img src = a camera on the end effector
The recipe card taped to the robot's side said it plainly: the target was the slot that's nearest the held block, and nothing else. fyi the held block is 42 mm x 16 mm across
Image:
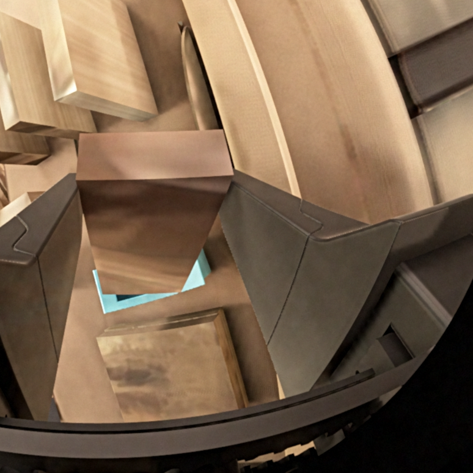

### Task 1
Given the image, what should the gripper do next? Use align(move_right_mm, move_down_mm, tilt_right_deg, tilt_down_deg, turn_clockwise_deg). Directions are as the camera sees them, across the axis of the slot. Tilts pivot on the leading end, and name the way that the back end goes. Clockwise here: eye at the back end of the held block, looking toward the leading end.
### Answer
align(3.5, 0.9, -1, 17, -15)
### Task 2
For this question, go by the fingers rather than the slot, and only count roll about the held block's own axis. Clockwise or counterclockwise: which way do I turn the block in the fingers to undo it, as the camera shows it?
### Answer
counterclockwise
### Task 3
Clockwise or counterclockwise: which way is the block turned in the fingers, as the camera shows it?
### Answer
clockwise
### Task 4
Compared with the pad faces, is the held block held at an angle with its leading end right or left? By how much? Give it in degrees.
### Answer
right, 1.9°
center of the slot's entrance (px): [146, 281]
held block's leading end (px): [141, 280]
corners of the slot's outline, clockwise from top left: [109, 277], [175, 259], [182, 283], [116, 302]
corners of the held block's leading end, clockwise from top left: [103, 267], [179, 265], [180, 292], [102, 294]
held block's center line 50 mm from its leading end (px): [145, 247]
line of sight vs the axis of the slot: 1.6°
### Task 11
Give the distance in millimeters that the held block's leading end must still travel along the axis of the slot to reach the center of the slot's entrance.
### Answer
Hard to tell when looking along the axis: roughly 27 to 52 mm. A look from the side would settle it.
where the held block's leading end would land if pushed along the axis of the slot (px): [140, 280]
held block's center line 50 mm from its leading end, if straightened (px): [143, 280]
